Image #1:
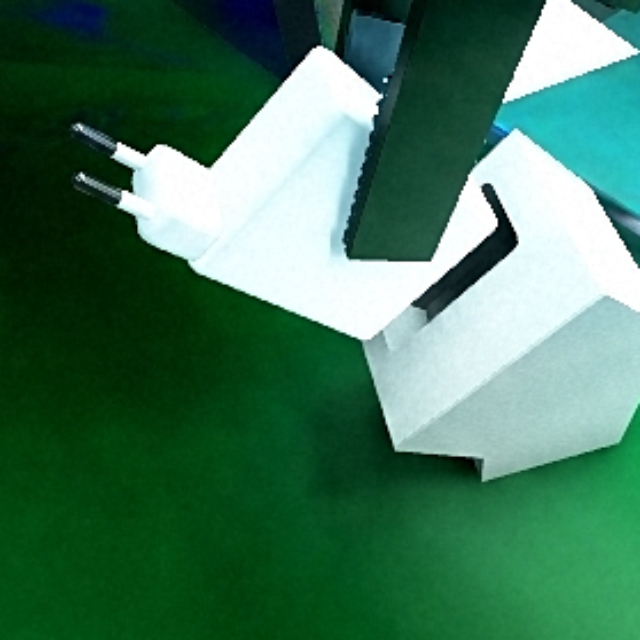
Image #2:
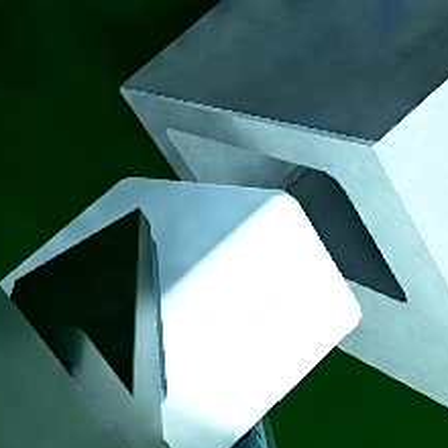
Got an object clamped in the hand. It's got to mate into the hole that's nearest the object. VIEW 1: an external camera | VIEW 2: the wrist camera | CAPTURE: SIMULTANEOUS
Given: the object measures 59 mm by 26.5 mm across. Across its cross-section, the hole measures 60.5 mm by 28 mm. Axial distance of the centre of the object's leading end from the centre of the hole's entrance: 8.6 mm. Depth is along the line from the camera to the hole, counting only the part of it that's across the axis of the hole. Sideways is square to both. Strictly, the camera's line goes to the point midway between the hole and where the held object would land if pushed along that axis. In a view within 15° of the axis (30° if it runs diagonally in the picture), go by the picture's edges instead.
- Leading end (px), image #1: (419, 260)
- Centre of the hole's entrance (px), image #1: (438, 270)
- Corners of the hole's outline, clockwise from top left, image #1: (369, 291), (489, 178), (521, 243), (390, 355)
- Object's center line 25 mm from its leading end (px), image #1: (363, 226)
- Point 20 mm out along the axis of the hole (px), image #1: (393, 251)
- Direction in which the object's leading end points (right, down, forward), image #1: [0.57, 0.26, 0.78]
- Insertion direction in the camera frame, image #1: [0.62, 0.16, 0.76]
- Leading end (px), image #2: (236, 234)
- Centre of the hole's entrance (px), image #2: (272, 206)
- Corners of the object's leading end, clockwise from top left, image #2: (129, 172), (296, 186), (371, 312), (193, 268)
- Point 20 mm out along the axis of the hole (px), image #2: (191, 279)
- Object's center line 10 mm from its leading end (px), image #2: (196, 269)
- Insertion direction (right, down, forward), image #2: [0.74, -0.66, 0.14]
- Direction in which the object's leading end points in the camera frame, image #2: [0.73, -0.64, 0.25]
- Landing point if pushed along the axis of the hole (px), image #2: (270, 203)
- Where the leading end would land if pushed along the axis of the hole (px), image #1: (437, 268)
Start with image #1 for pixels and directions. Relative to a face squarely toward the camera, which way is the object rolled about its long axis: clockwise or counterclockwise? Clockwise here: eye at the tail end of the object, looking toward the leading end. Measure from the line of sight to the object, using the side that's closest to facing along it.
Clockwise
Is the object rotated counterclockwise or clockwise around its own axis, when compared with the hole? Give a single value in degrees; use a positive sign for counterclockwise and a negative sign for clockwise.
+4.5
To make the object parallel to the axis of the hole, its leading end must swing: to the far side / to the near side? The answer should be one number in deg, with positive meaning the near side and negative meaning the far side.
+0.8
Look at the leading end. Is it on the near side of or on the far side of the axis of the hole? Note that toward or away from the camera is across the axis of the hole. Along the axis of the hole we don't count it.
Far side
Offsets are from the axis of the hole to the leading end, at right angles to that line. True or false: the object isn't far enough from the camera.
False
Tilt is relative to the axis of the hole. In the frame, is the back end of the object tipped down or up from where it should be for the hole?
up
